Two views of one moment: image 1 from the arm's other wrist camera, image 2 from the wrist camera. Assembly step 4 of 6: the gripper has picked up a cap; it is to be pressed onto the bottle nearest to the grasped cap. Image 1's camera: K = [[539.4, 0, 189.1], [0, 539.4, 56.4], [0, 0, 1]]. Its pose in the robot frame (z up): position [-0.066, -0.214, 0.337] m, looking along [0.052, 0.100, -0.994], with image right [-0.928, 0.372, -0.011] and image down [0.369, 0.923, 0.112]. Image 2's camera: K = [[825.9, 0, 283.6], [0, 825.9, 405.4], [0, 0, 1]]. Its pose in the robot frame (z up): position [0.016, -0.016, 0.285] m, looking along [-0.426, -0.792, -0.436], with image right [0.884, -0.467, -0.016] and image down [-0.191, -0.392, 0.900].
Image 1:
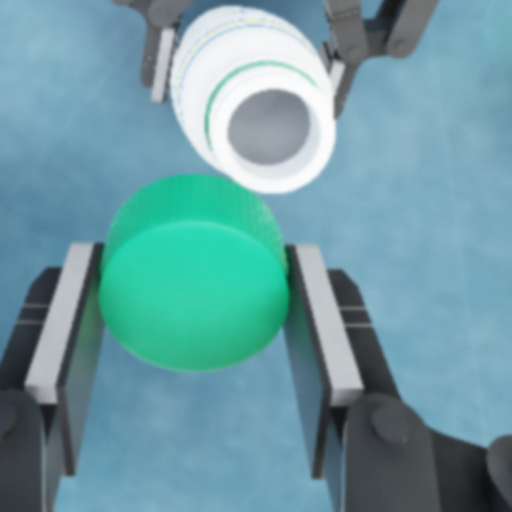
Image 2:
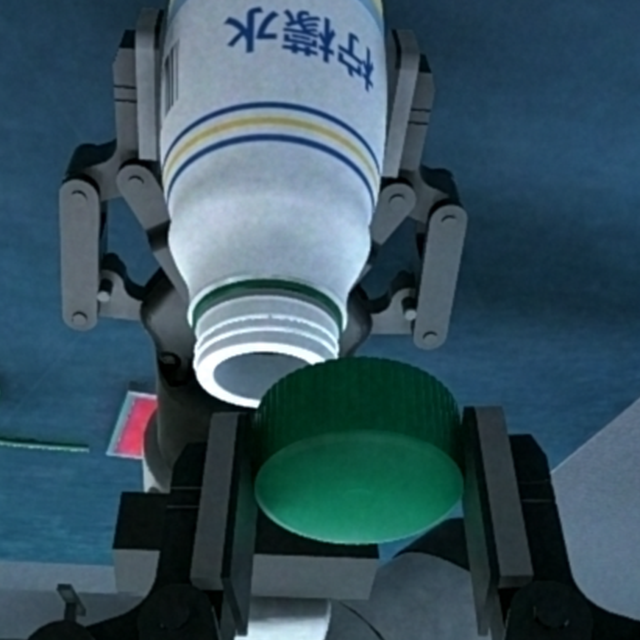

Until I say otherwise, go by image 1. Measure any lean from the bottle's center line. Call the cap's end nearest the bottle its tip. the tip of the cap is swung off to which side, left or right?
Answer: right
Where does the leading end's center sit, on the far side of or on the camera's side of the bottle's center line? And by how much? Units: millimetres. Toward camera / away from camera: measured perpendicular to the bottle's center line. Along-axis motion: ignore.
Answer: far side, 17 mm
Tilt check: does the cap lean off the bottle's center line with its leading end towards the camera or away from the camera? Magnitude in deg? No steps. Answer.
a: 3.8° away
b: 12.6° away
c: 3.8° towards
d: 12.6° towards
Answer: d
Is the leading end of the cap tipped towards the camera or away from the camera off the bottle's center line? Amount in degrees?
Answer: towards, 12.6°
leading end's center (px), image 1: [194, 249]
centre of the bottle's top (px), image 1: [273, 135]
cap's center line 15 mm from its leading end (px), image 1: [193, 296]
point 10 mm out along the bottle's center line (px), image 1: [279, 145]
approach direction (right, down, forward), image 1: [0.01, -0.11, 0.99]
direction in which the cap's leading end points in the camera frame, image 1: [0.02, -0.33, 0.94]
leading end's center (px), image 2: [356, 424]
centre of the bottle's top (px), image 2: [266, 377]
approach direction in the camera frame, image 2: [0.02, -0.90, 0.44]
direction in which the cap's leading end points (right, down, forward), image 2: [0.03, -0.78, 0.63]
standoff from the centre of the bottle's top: 23 mm
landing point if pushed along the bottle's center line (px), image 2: [353, 327]
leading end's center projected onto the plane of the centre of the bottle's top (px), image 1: [194, 210]
